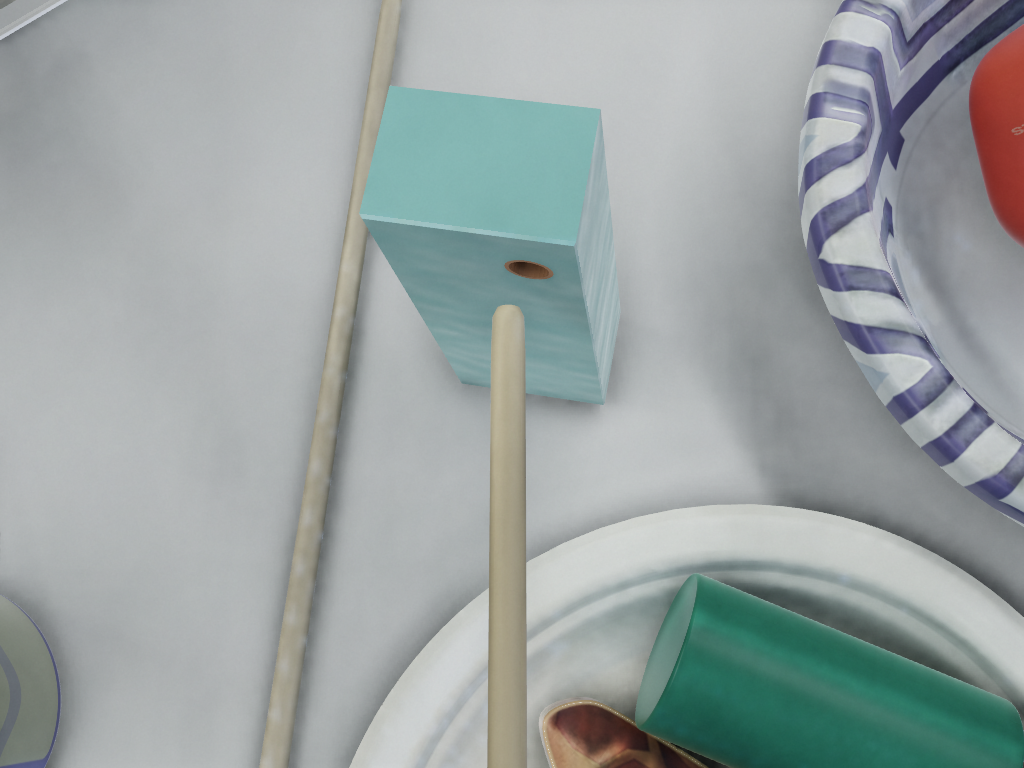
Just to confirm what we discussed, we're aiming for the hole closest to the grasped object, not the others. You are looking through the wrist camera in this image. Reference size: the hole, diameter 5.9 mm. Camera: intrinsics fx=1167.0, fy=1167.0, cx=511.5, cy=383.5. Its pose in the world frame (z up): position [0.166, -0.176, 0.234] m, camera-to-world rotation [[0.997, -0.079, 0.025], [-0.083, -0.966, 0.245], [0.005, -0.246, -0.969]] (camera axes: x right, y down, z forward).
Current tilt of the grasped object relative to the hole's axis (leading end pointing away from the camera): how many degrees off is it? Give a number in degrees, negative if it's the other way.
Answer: 5

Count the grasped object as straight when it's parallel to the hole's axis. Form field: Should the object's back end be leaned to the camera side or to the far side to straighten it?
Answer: The back end should be leaned 5° to the far side.

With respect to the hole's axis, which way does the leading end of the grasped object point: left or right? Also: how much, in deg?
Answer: left, 10°

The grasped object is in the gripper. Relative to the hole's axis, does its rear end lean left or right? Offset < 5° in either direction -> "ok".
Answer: right

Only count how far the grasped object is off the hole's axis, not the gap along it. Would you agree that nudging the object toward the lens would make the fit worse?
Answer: Yes

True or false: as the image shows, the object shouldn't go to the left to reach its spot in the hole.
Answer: True

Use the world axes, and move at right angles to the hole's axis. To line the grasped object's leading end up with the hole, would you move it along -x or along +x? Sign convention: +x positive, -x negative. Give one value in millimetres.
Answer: 1.6

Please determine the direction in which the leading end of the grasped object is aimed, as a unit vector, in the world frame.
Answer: [0.08, 0.99, -0.08]

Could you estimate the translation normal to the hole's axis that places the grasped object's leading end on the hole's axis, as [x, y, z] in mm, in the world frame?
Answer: [1.6, -0.4, -2.8]

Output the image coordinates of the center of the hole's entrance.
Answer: [528, 269]

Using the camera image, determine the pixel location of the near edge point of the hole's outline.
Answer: [530, 262]

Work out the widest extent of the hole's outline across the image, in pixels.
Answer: 42 px

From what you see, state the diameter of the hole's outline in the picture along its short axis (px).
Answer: 14 px

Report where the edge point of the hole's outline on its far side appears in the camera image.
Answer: [527, 276]

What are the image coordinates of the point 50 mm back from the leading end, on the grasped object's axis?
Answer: [507, 676]

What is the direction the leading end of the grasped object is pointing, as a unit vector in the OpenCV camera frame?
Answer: [0.00, -0.95, 0.32]

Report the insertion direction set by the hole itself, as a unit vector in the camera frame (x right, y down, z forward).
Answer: [0.19, -0.95, 0.24]

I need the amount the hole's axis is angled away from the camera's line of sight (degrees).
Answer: 70°

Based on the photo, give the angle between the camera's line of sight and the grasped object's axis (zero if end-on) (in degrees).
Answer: 68°

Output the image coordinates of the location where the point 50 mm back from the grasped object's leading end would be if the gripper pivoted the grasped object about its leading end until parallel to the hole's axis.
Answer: [436, 671]

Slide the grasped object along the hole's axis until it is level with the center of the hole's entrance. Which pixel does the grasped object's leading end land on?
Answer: [517, 261]
